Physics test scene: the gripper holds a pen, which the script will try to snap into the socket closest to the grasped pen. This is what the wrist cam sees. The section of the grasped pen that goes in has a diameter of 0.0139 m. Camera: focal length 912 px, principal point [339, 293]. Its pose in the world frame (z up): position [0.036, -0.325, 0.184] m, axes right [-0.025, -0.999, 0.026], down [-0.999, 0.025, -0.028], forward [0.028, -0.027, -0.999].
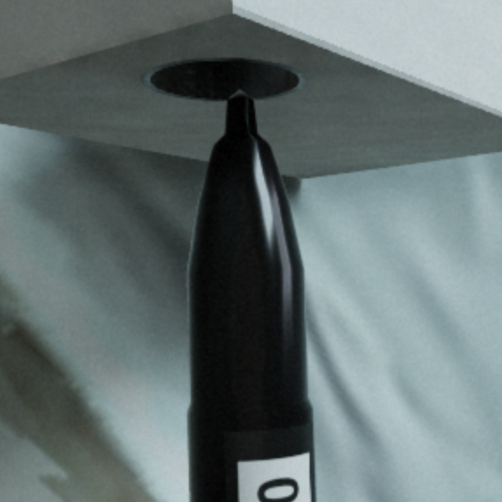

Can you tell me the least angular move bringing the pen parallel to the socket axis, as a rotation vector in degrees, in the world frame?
[0, 1, -1]
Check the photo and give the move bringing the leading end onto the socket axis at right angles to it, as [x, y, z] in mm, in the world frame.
[0.0, 1.6, 0.7]
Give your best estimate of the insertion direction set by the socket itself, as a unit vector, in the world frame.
[1.00, 0.00, 0.00]
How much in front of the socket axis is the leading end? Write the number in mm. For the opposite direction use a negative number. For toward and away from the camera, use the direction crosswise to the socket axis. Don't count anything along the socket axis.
-0.5
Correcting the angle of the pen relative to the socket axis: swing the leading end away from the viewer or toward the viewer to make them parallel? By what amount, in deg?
0°
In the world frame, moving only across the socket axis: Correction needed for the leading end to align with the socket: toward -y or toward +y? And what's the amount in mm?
+y, 1.6 mm
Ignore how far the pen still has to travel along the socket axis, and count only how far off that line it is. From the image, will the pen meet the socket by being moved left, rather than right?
Yes
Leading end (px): [239, 89]
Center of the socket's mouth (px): [225, 81]
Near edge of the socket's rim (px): [224, 60]
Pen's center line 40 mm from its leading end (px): [250, 425]
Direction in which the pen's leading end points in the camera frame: [-0.03, -1.00, 0.02]
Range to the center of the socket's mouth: 11.2 cm
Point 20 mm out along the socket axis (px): [229, 250]
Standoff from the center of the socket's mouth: 0.7 mm
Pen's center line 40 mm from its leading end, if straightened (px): [247, 425]
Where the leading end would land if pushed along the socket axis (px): [239, 82]
